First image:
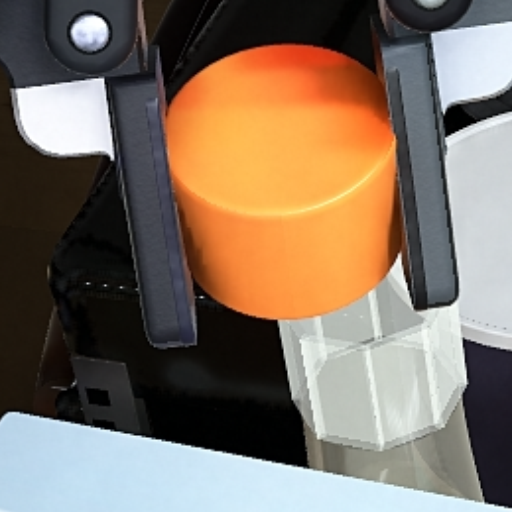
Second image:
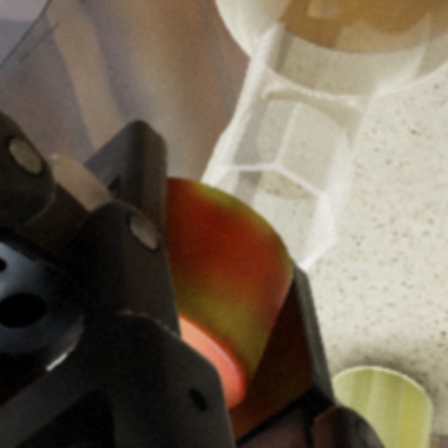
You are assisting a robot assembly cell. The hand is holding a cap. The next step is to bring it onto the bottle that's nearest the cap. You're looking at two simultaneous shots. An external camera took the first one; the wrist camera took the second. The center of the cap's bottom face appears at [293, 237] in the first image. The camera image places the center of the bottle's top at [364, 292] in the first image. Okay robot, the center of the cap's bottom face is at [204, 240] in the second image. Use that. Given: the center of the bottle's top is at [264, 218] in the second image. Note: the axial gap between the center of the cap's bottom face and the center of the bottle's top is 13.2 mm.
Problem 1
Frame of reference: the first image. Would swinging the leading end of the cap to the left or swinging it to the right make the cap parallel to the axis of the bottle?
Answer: right
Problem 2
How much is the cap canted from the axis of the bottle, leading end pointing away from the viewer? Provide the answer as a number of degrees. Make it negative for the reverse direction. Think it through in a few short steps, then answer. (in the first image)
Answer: Leading end at [293, 237]
20 mm back along its center line: [280, 138]
If it were straight, that would be at [273, 119]
The difference has a component of 17.6 px toward the viewer
At about 4.25 px/mm, that's 17.6 / 4.25 = 4.1 mm
Its back end leans asin(4.1 / 20) = 12° that way, so its leading end points away from the viewer
Answer: 12
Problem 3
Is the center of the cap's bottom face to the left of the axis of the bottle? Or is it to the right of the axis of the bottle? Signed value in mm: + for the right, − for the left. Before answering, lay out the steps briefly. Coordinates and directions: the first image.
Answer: Leading end at [293, 237], bottle at [364, 292]
Gap along the axis ≈ 13.2 mm
Pushed straight on, it lands at [306, 310]
Its miss has a component of 60.3 px to the left
Scale that way ≈ 7.07 px/mm
Offset = 60.3 / 7.07 = 8.5 mm
Answer: -8.5
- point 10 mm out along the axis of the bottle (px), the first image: [356, 237]
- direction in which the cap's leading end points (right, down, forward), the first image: [0.06, 0.66, 0.75]
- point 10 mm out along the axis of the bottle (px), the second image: [251, 257]
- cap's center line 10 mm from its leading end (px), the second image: [180, 288]
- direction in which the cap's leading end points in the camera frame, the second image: [0.43, -0.69, 0.58]
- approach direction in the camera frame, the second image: [0.32, -0.60, 0.74]
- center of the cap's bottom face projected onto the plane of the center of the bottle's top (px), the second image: [224, 190]
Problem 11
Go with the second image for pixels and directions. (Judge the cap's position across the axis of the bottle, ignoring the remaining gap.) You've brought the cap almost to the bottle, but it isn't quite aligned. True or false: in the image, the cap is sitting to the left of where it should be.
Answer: True
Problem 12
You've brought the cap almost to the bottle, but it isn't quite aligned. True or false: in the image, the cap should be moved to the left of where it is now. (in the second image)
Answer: False
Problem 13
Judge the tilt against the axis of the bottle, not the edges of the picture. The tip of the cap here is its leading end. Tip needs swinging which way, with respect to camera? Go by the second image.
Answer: Away from the camera.
